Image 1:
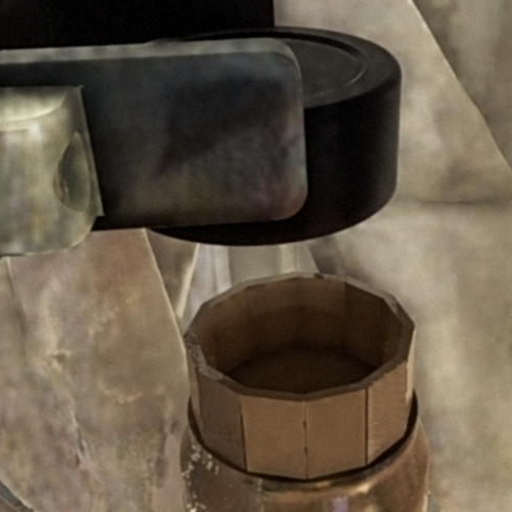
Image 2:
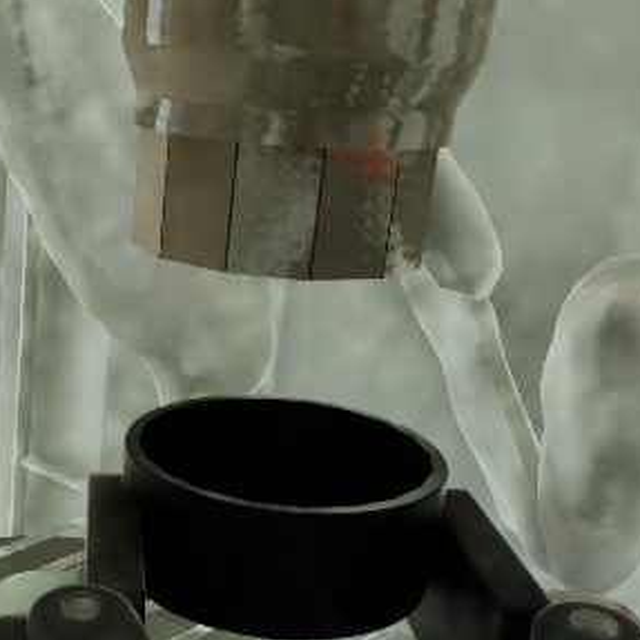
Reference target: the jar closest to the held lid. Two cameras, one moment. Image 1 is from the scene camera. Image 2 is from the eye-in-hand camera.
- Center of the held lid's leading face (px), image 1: [254, 180]
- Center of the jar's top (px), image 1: [299, 329]
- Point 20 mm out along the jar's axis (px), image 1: [296, 224]
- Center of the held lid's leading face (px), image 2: [283, 446]
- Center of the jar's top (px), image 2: [274, 249]
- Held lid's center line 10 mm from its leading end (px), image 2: [276, 510]
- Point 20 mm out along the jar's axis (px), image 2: [258, 387]
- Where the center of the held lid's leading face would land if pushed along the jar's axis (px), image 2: [307, 260]
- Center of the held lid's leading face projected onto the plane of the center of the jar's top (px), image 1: [262, 320]
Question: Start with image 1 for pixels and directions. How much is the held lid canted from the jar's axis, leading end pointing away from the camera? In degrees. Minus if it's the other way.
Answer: -1
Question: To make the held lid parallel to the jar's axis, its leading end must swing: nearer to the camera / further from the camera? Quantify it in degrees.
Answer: 1° further
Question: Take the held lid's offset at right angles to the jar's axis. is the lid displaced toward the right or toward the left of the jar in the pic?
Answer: toward the left
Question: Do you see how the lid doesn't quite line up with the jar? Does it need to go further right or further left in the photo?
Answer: It needs to go further right.
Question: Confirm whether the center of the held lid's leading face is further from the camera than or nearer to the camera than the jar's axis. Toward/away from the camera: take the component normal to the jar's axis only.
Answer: Further
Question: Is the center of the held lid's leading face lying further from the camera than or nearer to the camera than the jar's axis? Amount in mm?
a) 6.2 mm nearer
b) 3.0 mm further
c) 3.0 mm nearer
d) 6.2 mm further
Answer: b
